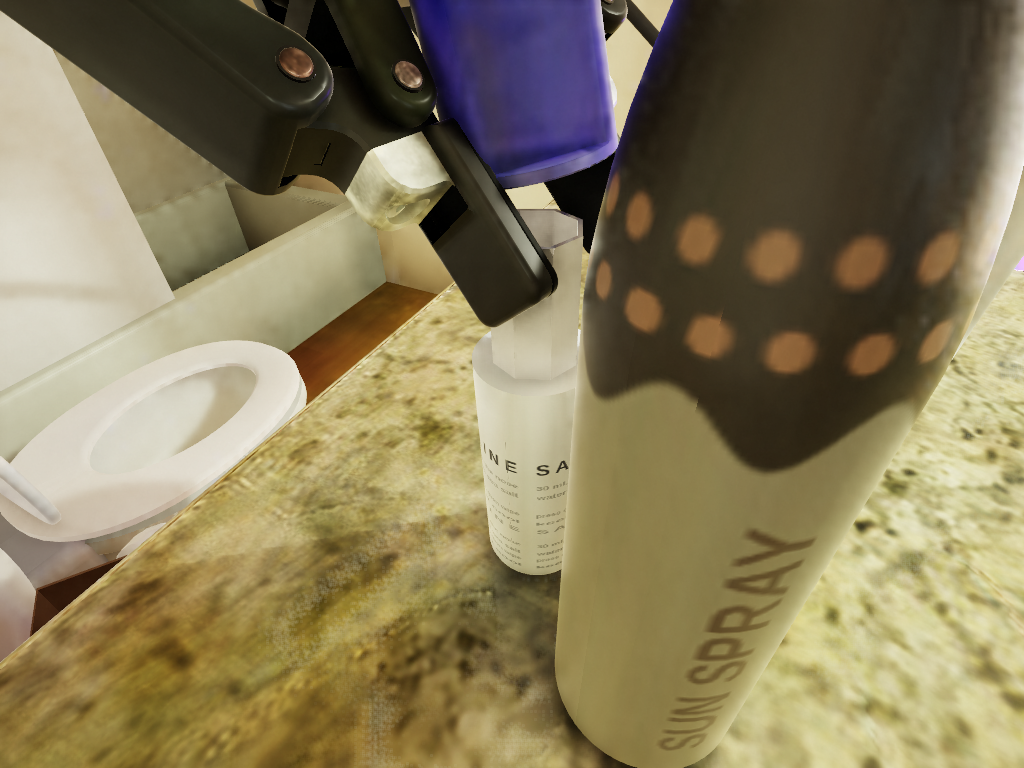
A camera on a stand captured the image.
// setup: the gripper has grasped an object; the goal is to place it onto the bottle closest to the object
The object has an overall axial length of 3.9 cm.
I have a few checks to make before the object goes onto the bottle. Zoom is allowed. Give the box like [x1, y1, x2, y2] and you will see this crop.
[410, 0, 810, 400]
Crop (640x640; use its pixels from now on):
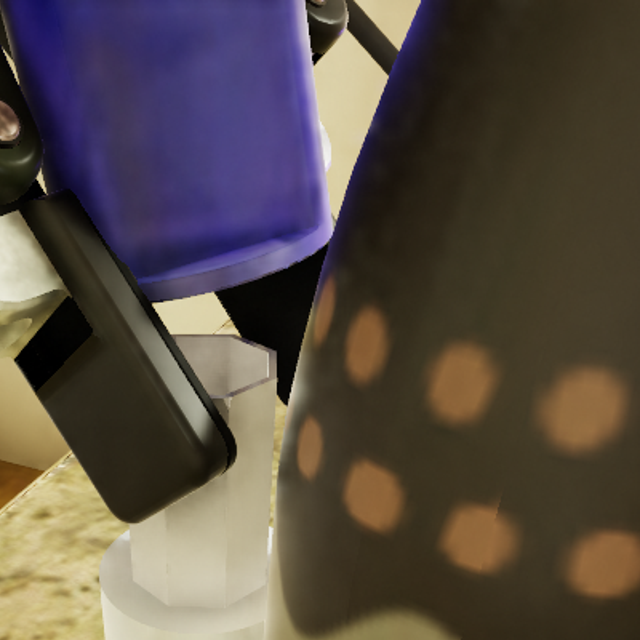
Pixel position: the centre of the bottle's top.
(199, 363)
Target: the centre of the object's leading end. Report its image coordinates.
(200, 261)
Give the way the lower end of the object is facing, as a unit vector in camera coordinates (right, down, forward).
[0.22, 0.81, 0.54]
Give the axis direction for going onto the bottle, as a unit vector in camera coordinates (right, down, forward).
[0.03, 0.77, 0.64]
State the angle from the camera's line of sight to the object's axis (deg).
78°
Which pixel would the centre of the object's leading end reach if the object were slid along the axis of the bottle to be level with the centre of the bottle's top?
(200, 364)
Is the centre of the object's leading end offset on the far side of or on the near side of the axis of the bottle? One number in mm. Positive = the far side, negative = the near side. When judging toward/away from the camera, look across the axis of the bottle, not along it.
-0.3
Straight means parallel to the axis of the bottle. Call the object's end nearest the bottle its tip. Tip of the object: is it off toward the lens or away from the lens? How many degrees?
Toward the lens, 5°
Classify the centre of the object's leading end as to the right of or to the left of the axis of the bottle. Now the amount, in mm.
Right, 0.3 mm
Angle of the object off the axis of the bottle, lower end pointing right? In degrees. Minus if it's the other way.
11
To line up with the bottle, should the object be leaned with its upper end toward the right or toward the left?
Its upper end should be leaned toward the right.
